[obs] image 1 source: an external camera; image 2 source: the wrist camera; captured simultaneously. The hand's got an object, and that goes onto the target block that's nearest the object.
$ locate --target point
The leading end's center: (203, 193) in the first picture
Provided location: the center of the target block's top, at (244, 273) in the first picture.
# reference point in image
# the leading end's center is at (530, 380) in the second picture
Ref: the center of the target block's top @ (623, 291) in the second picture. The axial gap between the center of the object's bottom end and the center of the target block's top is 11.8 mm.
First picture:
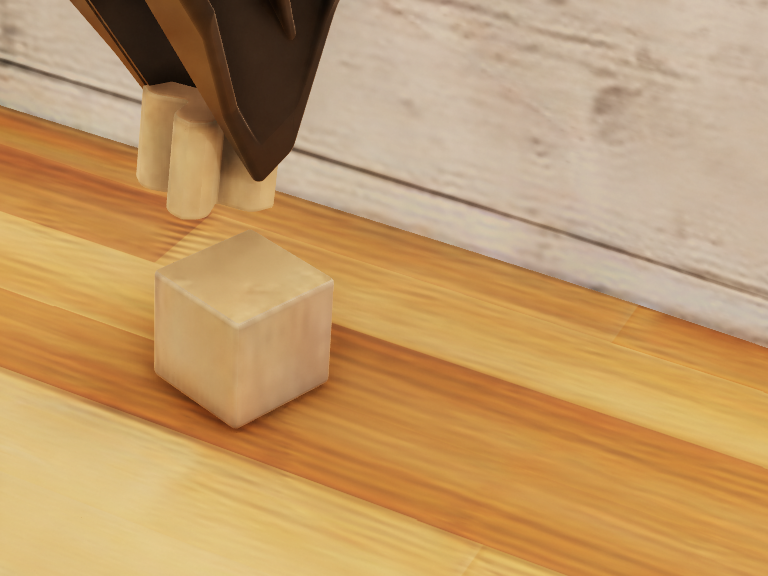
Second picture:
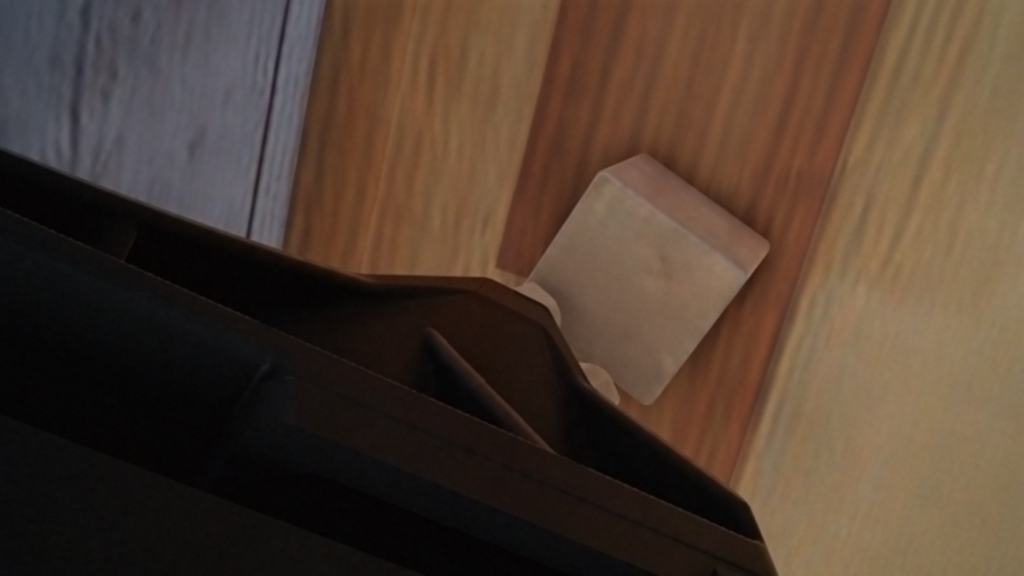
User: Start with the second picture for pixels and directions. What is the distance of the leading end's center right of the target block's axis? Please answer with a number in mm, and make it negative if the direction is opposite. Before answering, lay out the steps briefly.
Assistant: Leading end at (530, 380), target block at (623, 291)
Gap along the axis ≈ 11.8 mm
Pushed straight on, it lands at (553, 361)
Its miss has a component of 69.6 px left
Scale that way ≈ 5.56 px/mm
Offset = 69.6 / 5.56 = 12.5 mm
=> -12.5

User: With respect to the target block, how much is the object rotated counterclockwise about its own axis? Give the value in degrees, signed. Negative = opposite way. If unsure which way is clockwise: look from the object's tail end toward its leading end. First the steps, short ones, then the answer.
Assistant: Across its leading end, its midline runs from (485, 320) to (577, 442)
Matched to the target block, that would run from (474, 332) to (589, 430)
So it's rolled about 14° clockwise
=> -14

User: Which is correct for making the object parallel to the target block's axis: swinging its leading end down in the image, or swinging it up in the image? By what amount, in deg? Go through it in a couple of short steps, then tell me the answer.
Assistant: Leading end at (530, 380)
10 mm back along its center line: (503, 395)
If it were straight, that would be at (509, 398)
The difference has a component of 2.5 px up in the image
At about 6.0 px/mm, that's 2.5 / 6.0 = 0.4 mm
Its tail end leans asin(0.4 / 10) = 2° that way, so its leading end points down in the image
=> 2 degrees up

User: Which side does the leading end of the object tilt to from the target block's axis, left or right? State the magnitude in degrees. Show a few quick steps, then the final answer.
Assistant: Leading end at (530, 380)
10 mm back along its center line: (503, 395)
If it were straight, that would be at (509, 398)
The difference has a component of 6.1 px left
At about 5.93 px/mm, that's 6.1 / 5.93 = 1.0 mm
Its tail end leans asin(1.0 / 10) = 6° that way, so its leading end points right
=> 6 degrees right

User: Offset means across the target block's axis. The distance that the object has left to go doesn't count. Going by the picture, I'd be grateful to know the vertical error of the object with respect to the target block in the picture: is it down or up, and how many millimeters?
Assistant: Down, 13.8 mm

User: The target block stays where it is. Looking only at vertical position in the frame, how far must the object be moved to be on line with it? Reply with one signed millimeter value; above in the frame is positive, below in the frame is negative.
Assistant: +13.8 mm
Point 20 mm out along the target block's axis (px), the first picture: (247, 198)
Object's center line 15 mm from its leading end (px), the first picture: (208, 135)
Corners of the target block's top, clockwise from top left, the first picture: (151, 268), (250, 225), (336, 277), (238, 325)
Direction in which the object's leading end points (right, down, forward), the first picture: [-0.13, 0.88, 0.46]
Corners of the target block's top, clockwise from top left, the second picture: (599, 167), (749, 276), (647, 411), (508, 305)
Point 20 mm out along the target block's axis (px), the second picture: (590, 319)
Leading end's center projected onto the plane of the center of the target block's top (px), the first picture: (202, 236)

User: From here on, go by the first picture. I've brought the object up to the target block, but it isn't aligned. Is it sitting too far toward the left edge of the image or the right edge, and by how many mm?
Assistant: The left edge, 10.0 mm
